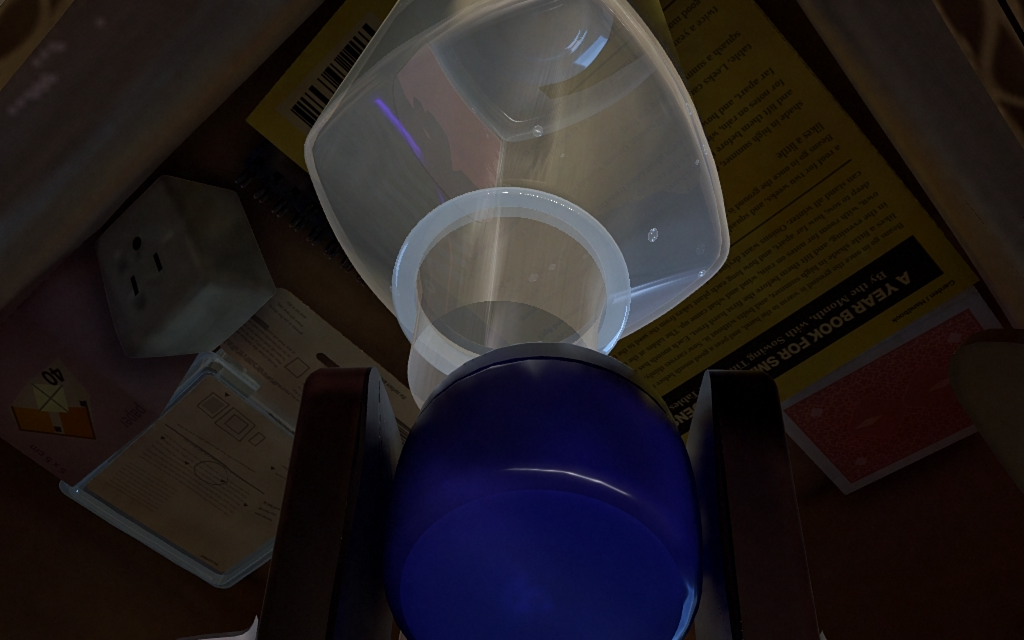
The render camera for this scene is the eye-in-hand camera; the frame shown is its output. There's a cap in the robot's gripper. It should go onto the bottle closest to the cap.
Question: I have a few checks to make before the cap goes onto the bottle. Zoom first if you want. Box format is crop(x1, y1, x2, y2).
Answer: crop(390, 70, 960, 640)
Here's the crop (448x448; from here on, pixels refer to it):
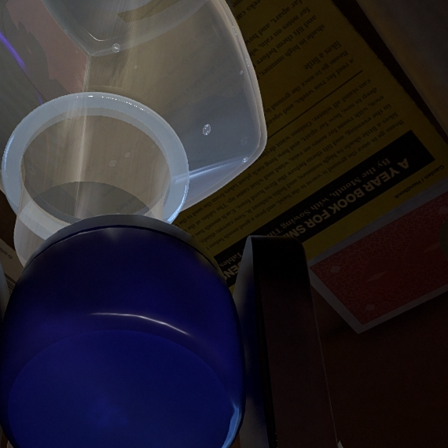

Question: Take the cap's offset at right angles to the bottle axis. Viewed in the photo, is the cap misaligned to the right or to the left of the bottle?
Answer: Right

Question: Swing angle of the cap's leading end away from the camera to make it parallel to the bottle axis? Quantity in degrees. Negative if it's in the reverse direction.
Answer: -7

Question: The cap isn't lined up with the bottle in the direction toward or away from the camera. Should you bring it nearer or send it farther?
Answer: Nearer

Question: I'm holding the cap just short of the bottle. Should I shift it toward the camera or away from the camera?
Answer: I should shift it toward the camera.
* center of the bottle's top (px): (87, 244)
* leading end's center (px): (122, 302)
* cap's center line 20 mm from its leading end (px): (118, 405)
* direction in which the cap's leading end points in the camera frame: [0.05, -0.45, 0.89]
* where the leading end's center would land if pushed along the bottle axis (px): (123, 258)
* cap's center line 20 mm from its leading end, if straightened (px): (117, 419)
